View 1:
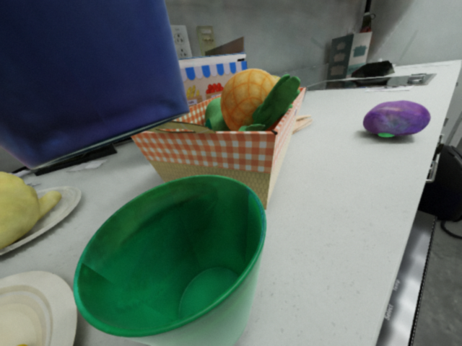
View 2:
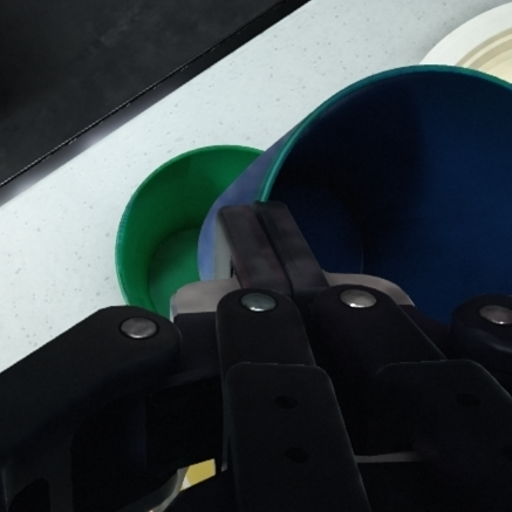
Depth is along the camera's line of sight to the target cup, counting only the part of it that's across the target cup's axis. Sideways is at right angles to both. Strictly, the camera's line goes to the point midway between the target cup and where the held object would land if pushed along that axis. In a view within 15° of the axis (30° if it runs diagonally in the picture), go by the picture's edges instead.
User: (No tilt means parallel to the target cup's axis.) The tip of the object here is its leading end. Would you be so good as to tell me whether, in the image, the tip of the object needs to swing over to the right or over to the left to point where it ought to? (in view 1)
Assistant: It needs to swing 5° over to the left.

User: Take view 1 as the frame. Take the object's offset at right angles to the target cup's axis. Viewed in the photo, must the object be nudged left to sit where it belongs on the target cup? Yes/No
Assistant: No

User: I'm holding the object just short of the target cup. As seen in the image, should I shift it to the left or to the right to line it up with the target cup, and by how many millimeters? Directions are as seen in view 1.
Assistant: To the right, 5.2 mm

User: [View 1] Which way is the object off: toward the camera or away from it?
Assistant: Away from the camera, 9.1 mm.

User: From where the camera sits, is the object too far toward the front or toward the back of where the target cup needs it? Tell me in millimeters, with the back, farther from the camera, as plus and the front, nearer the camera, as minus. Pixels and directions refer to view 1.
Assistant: +9.1 mm

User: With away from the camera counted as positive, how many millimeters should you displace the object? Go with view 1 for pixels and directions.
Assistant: -9.1 mm

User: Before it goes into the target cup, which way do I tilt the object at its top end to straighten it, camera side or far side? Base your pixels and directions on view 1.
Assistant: Camera side
